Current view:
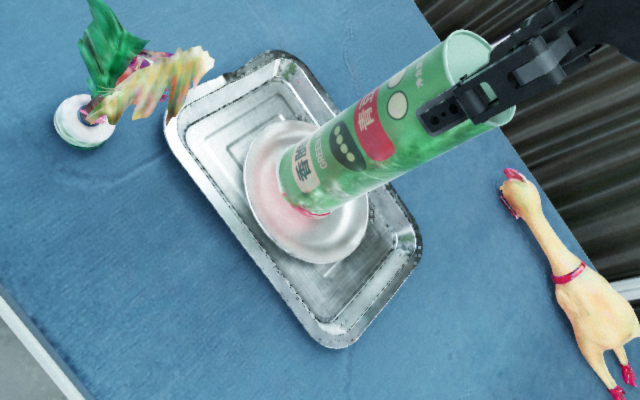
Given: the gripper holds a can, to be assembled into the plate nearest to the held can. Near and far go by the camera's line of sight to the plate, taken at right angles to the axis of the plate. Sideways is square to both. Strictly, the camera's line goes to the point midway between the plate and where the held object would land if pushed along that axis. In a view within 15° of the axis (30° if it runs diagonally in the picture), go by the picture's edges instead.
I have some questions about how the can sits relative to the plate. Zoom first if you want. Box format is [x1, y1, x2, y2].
[140, 40, 440, 340]
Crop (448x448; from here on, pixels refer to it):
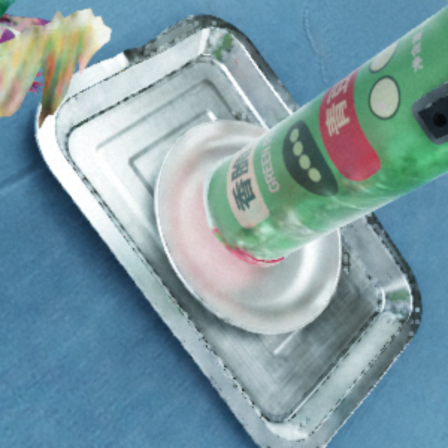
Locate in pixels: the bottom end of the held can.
(250, 211)
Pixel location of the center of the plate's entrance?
(255, 222)
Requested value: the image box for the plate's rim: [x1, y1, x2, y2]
[159, 122, 338, 328]
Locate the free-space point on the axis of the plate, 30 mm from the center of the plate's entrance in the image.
(284, 205)
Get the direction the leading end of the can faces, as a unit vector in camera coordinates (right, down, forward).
[-0.59, 0.32, 0.74]
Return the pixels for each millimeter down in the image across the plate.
1.6
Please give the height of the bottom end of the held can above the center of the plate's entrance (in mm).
3.4 mm
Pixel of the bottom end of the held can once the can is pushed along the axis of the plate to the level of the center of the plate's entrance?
(247, 213)
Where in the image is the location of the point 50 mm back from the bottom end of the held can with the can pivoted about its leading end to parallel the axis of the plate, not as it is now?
(300, 180)
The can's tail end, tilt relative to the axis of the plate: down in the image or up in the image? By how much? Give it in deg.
Down, 0.3°
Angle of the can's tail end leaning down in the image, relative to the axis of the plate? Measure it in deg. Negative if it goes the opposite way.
0.3
